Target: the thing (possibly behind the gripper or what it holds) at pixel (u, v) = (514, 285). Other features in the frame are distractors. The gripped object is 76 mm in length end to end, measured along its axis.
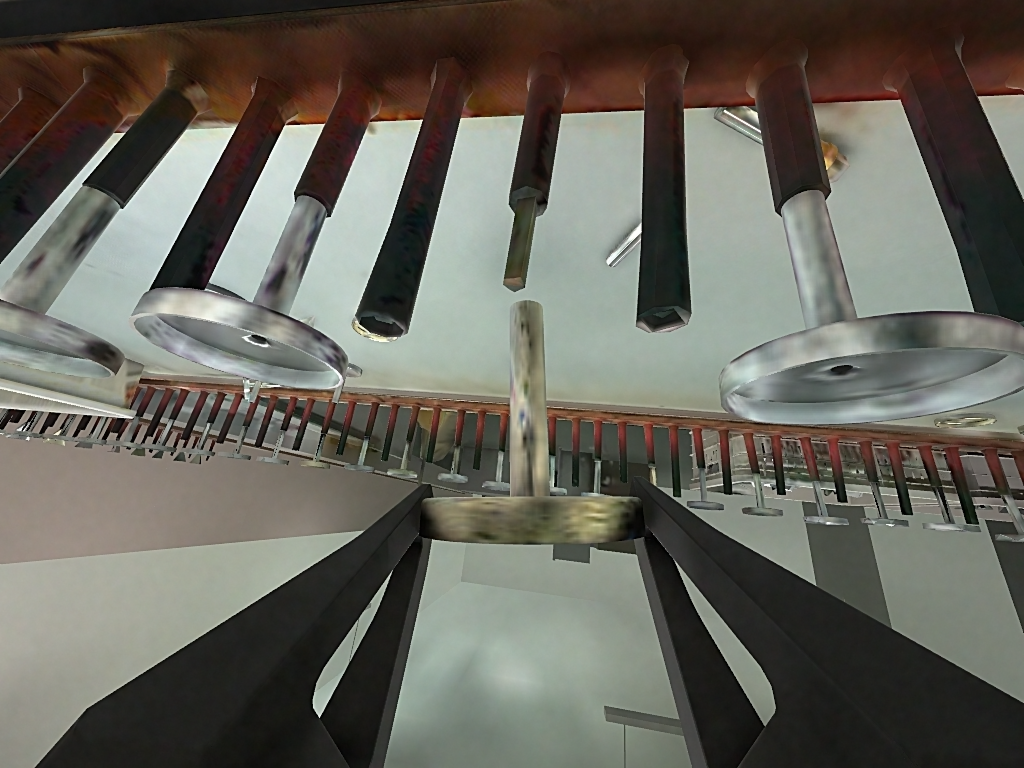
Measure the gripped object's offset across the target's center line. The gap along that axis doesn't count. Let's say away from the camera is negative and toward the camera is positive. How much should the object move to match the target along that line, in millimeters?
+4.4 mm
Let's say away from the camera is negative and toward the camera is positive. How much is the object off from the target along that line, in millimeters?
-4.4 mm
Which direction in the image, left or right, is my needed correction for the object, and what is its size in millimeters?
Left, 5.4 mm
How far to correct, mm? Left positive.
5.4 mm
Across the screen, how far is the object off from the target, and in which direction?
5.4 mm to the right
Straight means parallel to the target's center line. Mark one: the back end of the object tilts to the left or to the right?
right
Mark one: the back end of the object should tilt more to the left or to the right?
left
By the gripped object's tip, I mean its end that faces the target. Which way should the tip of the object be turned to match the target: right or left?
Right
